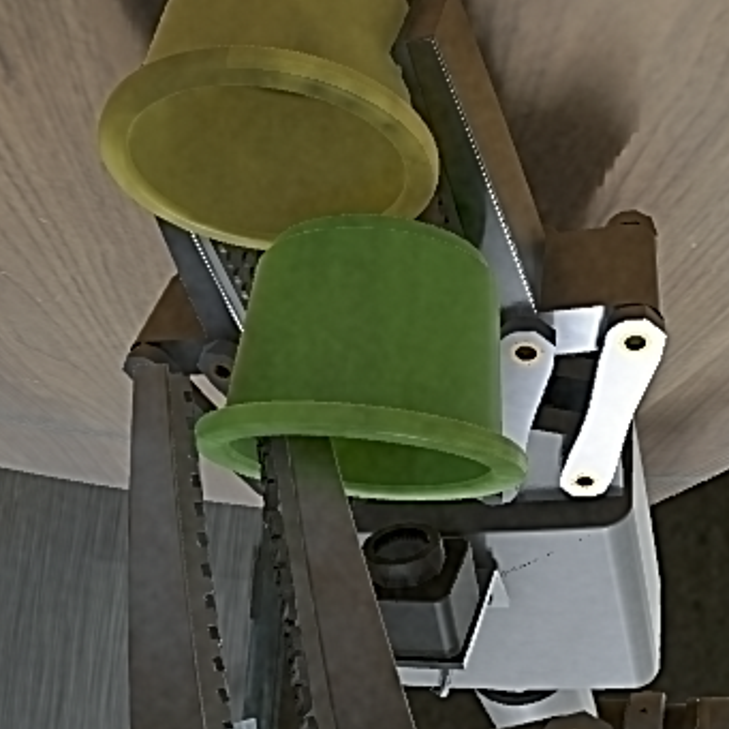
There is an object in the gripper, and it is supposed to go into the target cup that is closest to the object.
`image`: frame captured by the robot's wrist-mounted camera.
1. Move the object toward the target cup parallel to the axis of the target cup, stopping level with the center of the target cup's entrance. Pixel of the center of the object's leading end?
(382, 221)
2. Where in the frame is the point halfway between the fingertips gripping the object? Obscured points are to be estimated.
(225, 413)
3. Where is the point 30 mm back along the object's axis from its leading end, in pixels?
(361, 443)
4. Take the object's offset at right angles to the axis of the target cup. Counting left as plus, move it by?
20.1 mm
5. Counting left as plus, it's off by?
-20.1 mm
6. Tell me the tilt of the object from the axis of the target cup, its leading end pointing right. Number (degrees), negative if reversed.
1
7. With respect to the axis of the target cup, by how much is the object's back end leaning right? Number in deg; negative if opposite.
-1
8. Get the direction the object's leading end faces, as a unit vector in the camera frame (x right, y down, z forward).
[0.09, -0.85, 0.52]
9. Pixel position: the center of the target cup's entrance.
(264, 175)
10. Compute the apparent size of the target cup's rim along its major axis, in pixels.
284 px
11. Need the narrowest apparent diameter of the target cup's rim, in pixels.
146 px
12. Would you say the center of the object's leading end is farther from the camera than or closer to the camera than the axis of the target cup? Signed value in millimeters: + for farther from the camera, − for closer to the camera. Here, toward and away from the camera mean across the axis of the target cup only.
11.0
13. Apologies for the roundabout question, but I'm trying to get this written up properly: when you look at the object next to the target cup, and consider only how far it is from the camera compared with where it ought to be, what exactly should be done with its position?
Move it closer to the camera
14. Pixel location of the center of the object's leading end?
(379, 266)
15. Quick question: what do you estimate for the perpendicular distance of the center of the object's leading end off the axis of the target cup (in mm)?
22.9 mm
